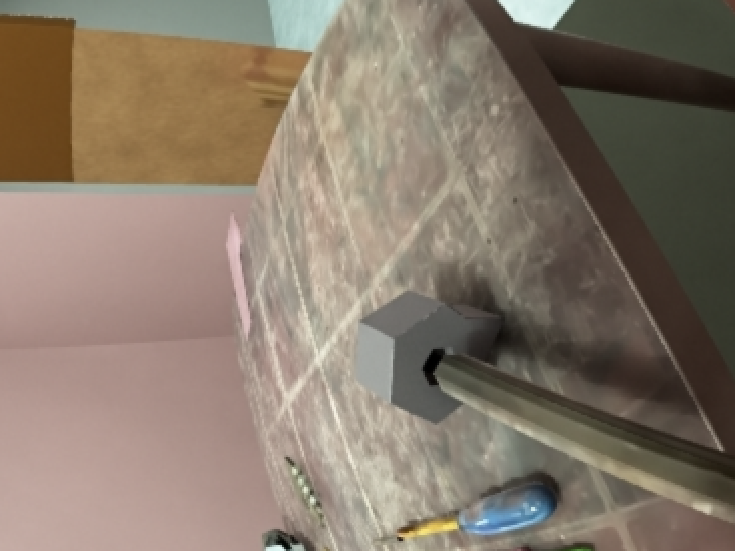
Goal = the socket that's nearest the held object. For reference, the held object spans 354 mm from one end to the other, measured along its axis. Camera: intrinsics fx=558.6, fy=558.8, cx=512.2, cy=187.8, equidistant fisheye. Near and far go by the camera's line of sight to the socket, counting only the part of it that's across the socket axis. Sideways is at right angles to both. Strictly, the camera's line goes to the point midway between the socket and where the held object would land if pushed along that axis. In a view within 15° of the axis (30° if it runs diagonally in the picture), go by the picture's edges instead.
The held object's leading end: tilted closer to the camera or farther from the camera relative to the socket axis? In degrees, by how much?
1° closer
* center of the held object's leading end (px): (449, 370)
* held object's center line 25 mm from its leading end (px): (480, 385)
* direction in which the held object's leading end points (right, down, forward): [-0.67, -0.04, 0.74]
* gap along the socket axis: 10.4 mm
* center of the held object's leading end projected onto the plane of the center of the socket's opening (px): (438, 364)
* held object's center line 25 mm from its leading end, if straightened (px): (480, 385)
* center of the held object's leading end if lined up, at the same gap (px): (451, 372)
